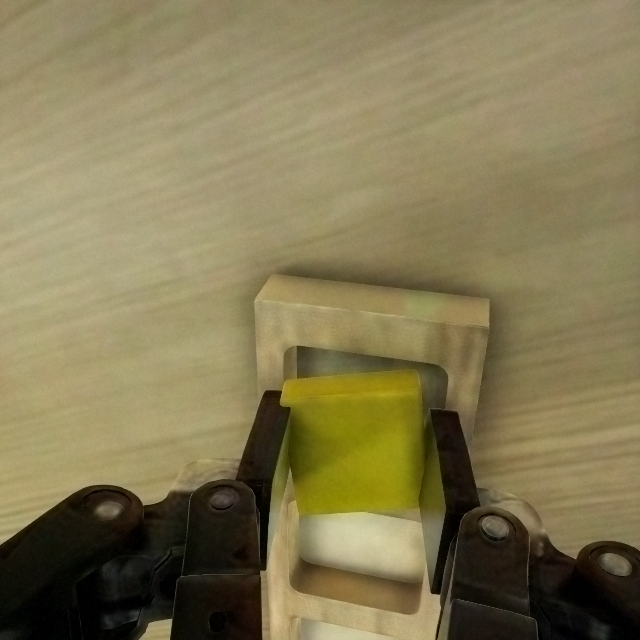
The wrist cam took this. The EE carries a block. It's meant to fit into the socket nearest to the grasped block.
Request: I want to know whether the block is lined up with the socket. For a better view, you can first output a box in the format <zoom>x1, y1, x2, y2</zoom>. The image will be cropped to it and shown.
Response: <zoom>190, 220, 530, 560</zoom>
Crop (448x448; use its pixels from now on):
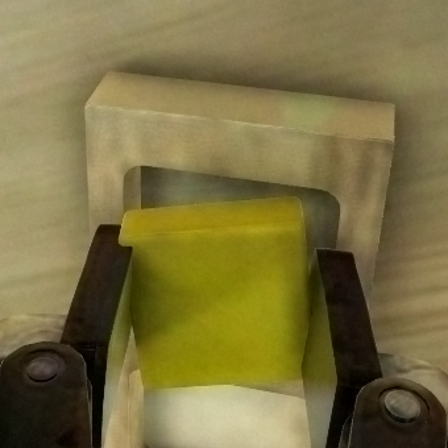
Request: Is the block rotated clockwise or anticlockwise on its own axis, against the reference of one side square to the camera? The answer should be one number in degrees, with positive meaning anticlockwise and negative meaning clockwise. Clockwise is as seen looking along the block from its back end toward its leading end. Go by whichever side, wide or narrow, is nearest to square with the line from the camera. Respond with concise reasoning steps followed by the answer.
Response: Across its leading end, its midline runs from (136, 284) to (306, 271)
Square to the camera, that would run from (135, 275) to (306, 281)
So it's rolled about 7° anticlockwise
So: 7
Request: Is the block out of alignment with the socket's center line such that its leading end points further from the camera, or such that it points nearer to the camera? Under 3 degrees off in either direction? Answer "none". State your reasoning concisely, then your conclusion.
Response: Leading end at (220, 278)
10 mm back along its center line: (219, 308)
If it were straight, that would be at (210, 314)
The difference has a component of 7.0 px nearer to the camera
At about 4.31 px/mm, that's 7.0 / 4.31 = 1.6 mm
Its back end leans asin(1.6 / 10) = 9° that way, so its leading end points further from the camera
So: Further
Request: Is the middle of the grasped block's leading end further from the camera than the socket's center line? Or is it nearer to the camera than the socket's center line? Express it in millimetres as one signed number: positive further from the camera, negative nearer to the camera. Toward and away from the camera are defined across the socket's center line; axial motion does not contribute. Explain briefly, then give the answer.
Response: Leading end at (220, 278), socket at (225, 264)
Gap along the axis ≈ 4.7 mm
Pushed straight in, it lands at (224, 262)
Its miss has a component of 1.5 px nearer to the camera
Scale that way ≈ 4.13 px/mm
Offset = 1.5 / 4.13 = 0.4 mm
So: -0.4
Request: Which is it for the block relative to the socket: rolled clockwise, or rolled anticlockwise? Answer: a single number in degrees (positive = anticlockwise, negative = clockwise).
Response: 9
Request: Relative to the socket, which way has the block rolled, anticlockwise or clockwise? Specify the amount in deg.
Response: Anticlockwise, 9 degrees
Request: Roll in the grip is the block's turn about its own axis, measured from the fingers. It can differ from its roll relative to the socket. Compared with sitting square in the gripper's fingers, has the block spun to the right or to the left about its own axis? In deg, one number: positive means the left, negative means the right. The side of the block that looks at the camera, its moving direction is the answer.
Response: 12
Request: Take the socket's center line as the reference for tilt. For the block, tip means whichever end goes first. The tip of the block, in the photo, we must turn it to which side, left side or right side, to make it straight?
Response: right
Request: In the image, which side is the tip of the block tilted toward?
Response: Left
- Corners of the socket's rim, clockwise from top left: (122, 163), (343, 193), (322, 359), (125, 325)
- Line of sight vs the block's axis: 32 degrees
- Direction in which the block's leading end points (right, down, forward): [0.06, -0.38, 0.92]
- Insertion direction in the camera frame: [0.23, -0.49, 0.84]
